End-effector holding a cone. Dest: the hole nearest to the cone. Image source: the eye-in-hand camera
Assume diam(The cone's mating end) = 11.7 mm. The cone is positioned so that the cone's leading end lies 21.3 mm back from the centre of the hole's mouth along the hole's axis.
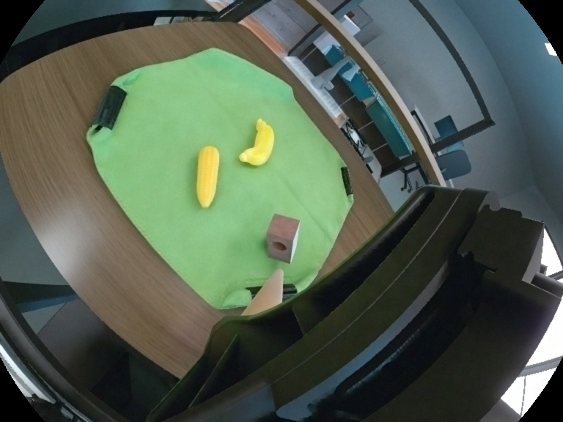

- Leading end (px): [280, 269]
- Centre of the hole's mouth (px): [278, 246]
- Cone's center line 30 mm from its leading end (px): [267, 304]
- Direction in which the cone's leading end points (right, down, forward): [0.27, -0.55, 0.79]
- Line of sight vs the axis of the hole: 63 degrees
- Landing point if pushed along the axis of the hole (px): [288, 245]
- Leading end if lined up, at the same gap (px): [269, 269]

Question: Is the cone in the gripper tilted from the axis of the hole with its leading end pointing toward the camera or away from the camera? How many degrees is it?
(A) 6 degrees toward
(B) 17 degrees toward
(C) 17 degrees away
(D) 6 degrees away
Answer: C

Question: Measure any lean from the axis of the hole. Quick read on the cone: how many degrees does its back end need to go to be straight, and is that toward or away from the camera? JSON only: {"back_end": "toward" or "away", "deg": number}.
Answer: {"back_end": "away", "deg": 17}

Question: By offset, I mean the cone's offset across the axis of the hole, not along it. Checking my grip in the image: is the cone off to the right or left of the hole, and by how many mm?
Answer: Right, 7.0 mm

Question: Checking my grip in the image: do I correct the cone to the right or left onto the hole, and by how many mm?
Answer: Left, 7.0 mm

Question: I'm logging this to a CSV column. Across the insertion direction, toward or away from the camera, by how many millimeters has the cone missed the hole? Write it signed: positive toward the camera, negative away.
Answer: 7.3

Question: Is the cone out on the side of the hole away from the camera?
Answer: No
